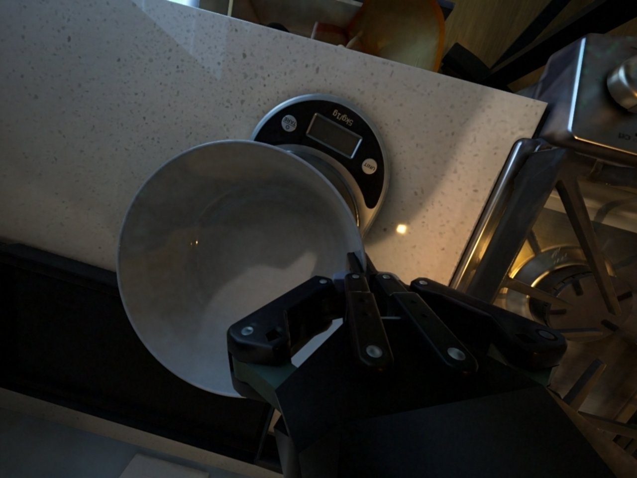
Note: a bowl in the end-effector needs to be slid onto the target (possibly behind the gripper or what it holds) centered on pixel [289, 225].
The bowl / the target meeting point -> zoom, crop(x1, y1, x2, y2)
crop(110, 50, 450, 390)
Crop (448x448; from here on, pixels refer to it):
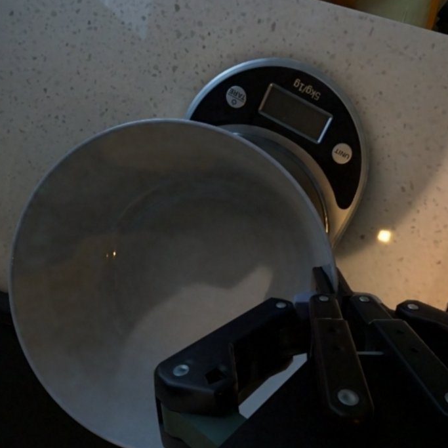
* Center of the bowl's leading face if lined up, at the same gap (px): [231, 235]

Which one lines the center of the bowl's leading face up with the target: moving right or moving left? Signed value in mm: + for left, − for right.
-20

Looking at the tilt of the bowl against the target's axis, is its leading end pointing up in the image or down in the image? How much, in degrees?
Down, 10 degrees

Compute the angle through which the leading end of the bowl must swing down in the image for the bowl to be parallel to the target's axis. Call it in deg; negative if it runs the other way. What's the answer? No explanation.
-10

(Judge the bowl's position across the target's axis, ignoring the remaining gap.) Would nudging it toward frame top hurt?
No

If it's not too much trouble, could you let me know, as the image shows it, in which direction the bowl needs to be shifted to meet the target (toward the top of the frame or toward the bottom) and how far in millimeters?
Toward the top of the frame, 30 mm

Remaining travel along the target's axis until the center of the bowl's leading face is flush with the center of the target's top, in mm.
Unclear at this size: roughly 14 to 38 mm. A closer look would settle it.
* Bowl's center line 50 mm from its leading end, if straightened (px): [182, 302]
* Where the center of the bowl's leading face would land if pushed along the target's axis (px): [213, 267]
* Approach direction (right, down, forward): [0.07, -0.24, 0.97]
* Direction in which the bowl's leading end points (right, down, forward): [0.09, -0.07, 0.99]
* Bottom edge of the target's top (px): [239, 315]
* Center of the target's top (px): [236, 230]
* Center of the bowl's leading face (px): [207, 274]
